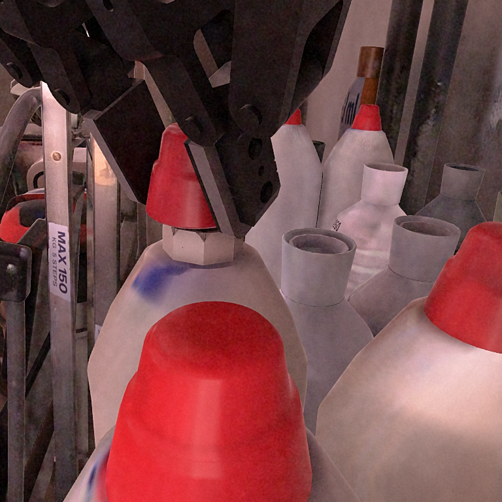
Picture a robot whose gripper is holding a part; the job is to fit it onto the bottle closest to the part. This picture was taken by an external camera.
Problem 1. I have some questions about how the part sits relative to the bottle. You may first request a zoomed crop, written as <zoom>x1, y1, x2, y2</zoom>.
<zoom>90, 120, 280, 310</zoom>
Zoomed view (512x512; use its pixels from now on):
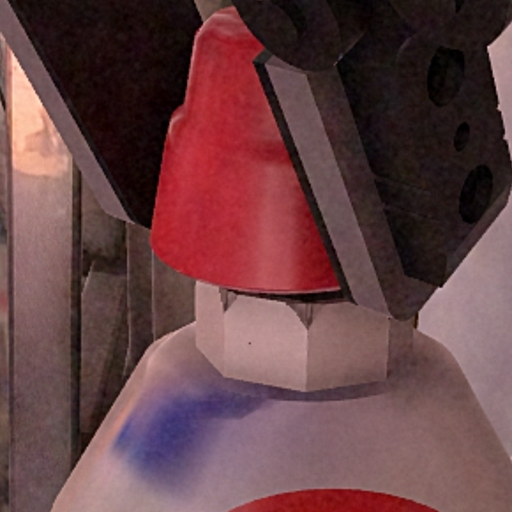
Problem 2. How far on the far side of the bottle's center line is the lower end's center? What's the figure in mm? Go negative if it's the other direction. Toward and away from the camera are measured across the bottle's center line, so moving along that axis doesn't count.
-3.1
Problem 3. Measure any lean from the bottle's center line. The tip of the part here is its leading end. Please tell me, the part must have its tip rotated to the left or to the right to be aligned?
To the left.
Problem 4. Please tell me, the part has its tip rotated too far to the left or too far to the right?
Too far to the right.
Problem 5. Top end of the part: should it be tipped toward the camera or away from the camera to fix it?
away
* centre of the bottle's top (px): (307, 267)
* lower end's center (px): (291, 240)
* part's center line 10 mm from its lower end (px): (289, 165)
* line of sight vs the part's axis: 68 degrees
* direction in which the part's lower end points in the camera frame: [-0.03, 0.89, 0.45]
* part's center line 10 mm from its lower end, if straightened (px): (292, 163)
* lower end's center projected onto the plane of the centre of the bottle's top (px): (290, 274)
